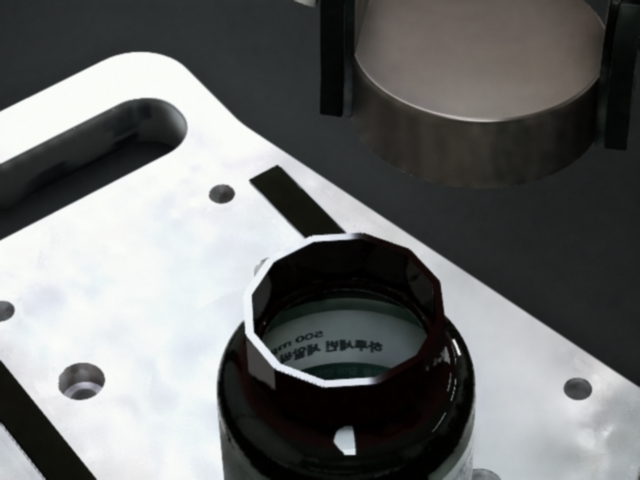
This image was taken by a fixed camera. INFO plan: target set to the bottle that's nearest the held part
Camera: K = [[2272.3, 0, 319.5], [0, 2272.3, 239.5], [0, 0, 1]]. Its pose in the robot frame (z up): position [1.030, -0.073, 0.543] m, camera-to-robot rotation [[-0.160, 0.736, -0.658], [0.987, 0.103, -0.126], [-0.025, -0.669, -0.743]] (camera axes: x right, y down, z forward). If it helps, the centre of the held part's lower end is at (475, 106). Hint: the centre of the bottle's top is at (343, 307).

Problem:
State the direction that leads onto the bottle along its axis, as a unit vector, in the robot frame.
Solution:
[0.00, 0.00, -1.00]
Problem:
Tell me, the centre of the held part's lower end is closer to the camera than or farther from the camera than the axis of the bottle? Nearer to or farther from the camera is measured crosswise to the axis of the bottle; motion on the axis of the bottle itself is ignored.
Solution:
farther
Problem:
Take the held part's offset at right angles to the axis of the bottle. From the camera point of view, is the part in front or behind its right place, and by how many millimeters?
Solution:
Behind, 1.9 mm
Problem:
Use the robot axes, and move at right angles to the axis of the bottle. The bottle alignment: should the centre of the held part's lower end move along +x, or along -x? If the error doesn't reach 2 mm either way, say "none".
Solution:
+x
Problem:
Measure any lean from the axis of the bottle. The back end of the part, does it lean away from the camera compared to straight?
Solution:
Yes
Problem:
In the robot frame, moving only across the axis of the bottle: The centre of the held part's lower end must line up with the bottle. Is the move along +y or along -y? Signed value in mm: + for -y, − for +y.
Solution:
28.9
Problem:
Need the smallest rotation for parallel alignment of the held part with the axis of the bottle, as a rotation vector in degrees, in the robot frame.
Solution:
[0, 6, 0]
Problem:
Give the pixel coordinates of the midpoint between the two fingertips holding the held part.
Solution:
(473, 114)
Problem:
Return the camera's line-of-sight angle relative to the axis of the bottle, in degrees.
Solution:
40°
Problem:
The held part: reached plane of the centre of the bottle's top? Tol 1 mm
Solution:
no
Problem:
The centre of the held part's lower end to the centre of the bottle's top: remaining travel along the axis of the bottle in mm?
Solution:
64.7 mm
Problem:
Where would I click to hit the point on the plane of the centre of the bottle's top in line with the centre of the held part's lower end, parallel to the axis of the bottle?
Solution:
(468, 302)
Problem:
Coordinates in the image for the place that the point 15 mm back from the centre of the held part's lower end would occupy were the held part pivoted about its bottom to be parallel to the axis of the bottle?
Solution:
(477, 56)
